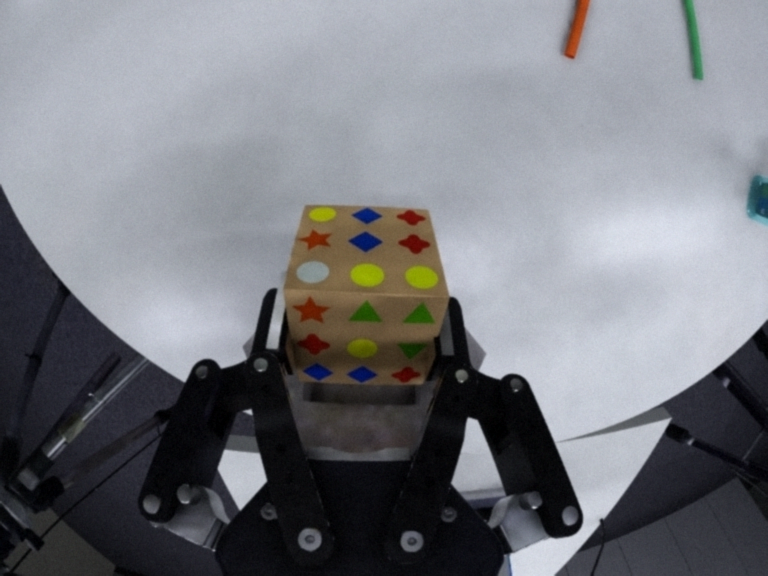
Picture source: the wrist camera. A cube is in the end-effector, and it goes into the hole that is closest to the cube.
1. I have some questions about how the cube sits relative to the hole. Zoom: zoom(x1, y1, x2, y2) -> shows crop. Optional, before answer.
zoom(240, 220, 480, 460)
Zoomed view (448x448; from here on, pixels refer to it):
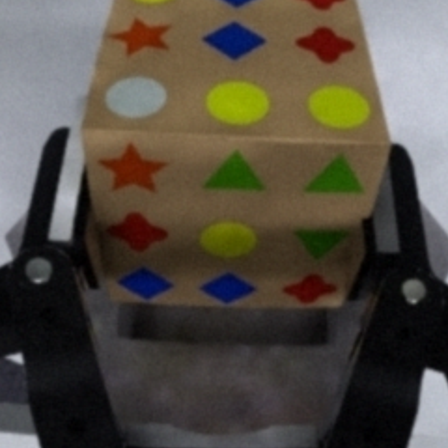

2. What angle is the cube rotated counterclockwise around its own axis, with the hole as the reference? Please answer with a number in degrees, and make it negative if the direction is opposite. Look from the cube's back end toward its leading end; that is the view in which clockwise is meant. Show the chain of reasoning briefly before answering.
Across its leading end, its midline runs from [123, 215] to [335, 218]
Matched to the hole, that would run from [123, 213] to [335, 220]
So it's rolled about 1° counterclockwise
Answer: 1

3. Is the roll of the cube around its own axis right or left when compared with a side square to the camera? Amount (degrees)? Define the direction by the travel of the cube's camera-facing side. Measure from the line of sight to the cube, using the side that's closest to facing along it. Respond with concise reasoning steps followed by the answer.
Across its leading end, its midline runs from [123, 215] to [335, 218]
Square to the camera, that would run from [123, 215] to [335, 219]
So it's rolled about 0°
Answer: 0°

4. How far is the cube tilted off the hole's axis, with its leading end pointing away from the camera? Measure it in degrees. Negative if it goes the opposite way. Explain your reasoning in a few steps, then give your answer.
If it were straight, the cube would be seen about 32° from end-on
It's seen about 39° from end-on
Its back end leans 39 - 32 = 7° away from the camera, so its leading end points toward the camera
Answer: -7

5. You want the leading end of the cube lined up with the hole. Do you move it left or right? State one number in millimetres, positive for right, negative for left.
0.4
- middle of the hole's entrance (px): [230, 246]
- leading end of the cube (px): [229, 217]
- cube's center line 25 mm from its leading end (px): [230, 147]
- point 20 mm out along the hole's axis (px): [230, 205]
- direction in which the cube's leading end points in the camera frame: [-0.05, 0.73, 0.69]
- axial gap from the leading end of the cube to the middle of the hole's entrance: 13.3 mm
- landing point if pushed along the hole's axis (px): [229, 244]
